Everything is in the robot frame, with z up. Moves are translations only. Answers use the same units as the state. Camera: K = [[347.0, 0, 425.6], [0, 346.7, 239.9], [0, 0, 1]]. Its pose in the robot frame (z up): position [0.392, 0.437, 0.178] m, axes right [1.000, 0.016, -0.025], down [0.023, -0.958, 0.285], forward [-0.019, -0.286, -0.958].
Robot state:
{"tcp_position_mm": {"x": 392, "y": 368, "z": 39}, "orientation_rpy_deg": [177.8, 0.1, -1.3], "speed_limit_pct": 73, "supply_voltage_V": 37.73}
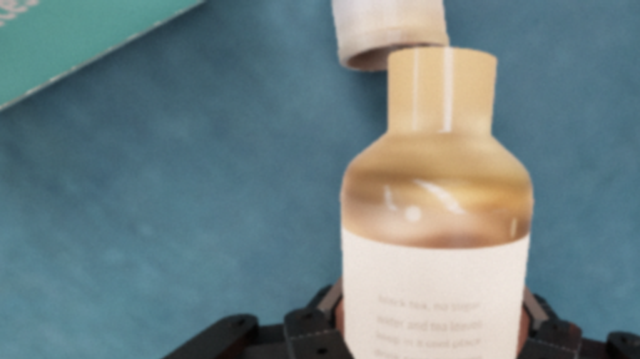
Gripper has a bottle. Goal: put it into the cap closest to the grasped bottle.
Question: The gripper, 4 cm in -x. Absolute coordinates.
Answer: {"x": 352, "y": 368, "z": 39}
